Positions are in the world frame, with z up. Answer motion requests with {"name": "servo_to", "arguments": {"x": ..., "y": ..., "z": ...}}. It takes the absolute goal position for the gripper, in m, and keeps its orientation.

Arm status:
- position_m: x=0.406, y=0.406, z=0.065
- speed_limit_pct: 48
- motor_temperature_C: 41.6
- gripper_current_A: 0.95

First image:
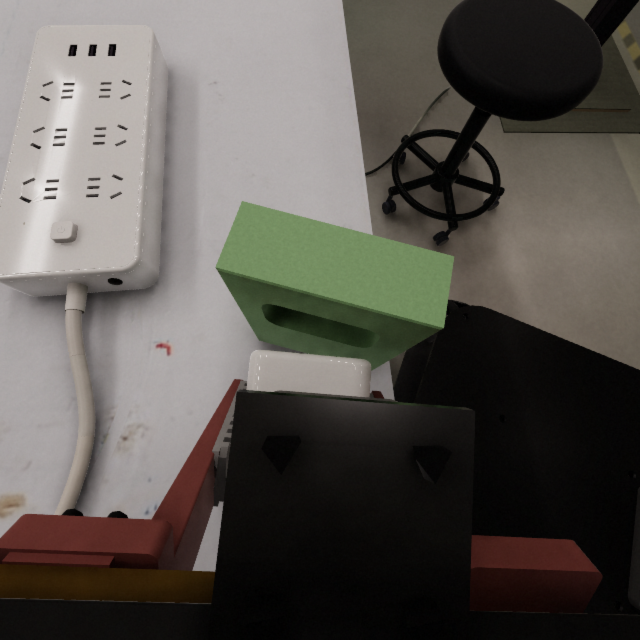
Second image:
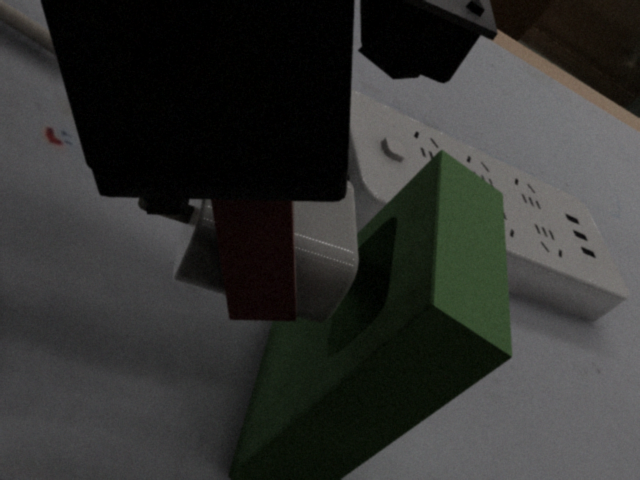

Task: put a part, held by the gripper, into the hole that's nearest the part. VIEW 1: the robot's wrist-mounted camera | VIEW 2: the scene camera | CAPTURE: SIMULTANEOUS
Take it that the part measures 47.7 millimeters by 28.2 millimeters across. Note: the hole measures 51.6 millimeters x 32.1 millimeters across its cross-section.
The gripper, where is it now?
x=0.406, y=0.406, z=0.065

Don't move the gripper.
{"name": "servo_to", "arguments": {"x": 0.406, "y": 0.406, "z": 0.065}}
